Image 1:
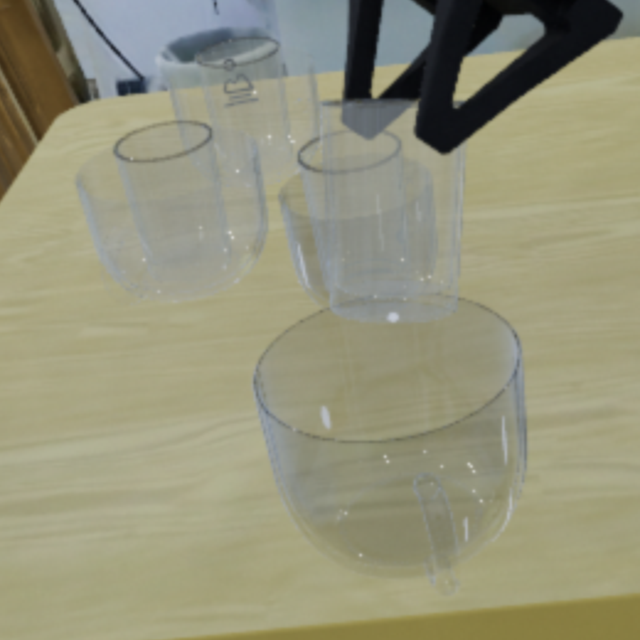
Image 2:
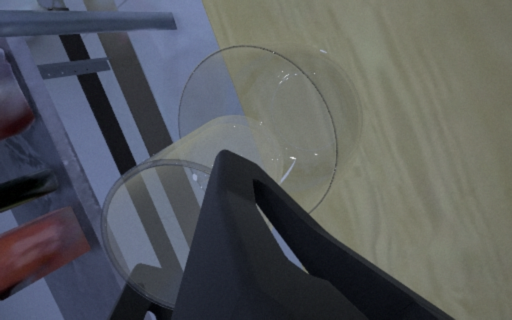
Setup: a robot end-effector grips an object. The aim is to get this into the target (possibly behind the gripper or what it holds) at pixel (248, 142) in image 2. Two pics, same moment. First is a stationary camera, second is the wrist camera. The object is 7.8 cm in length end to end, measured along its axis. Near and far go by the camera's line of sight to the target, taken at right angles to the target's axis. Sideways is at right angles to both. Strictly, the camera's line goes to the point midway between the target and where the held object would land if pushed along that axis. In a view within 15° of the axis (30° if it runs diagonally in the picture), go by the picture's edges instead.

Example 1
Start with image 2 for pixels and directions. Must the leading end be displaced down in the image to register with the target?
No
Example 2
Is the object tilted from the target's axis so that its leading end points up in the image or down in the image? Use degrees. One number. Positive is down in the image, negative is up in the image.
-10
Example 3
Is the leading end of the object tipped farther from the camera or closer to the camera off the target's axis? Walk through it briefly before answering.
Leading end at (236, 160)
50 mm back along its center line: (206, 203)
If it were straight, that would be at (165, 199)
The difference has a component of 27.8 px closer to the camera
At about 1.73 px/mm, that's 27.8 / 1.73 = 16.1 mm
Its rear end leans asin(16.1 / 50) = 19° that way, so its leading end points farther from the camera
=> Farther
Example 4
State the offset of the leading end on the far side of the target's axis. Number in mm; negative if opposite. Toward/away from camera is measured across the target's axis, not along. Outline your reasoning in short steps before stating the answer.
Image 2: leading end at (236, 160), target at (248, 142)
Image 1: leading end at (394, 312), target at (386, 360)
Let g be the gap along the axis, d the offset away from image 2's camera, and s the offset downward in image 2
s ≈ 5.5 mm
In image 2 it looks 9.3 mm out along the axis: 0.6 g + 0.8 d - 0.02 s = 9.3
In image 1 it looks 17.4 mm out along the axis: 0.84 g - 0.54 d + 0.04 s = 17.4
Solving: g = 18.9 mm, d = -2.4 mm
=> -2.4
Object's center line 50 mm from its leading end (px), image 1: (394, 177)
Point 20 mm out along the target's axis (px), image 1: (380, 315)
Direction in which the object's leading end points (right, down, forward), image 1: [0.00, 0.99, 0.13]
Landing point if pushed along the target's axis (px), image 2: (256, 149)
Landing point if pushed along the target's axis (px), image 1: (400, 354)
